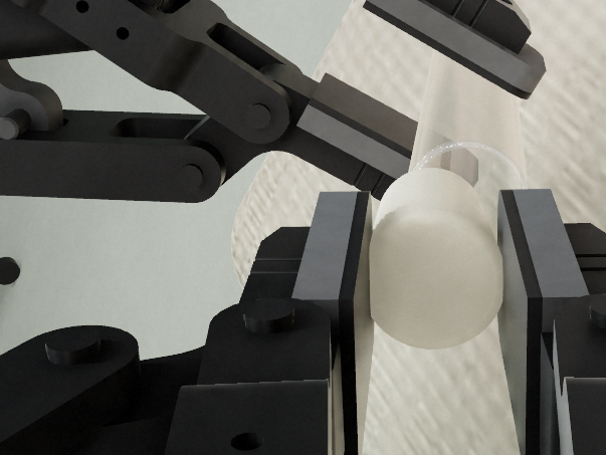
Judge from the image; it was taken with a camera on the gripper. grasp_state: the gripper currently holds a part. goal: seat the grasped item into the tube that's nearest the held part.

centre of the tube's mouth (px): (465, 202)
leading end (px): (430, 216)
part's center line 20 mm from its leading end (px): (432, 258)
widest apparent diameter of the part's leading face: 106 px
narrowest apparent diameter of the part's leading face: 101 px
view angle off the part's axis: 17°
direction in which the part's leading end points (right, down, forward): [0.01, -0.22, 0.98]
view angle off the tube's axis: 19°
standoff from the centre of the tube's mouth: 7.0 mm
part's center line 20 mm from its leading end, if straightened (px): (423, 265)
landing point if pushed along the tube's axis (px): (432, 202)
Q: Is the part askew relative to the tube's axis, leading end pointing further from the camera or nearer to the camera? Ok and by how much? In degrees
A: 3° further
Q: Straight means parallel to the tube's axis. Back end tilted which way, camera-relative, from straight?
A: Toward the camera.
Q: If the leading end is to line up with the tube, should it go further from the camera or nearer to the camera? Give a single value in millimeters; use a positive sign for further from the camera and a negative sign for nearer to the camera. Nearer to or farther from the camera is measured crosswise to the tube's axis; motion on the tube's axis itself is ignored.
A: -0.5
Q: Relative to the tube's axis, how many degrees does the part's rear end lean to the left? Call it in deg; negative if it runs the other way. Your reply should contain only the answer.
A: -3
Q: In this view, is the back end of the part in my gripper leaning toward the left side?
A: No
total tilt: 4°
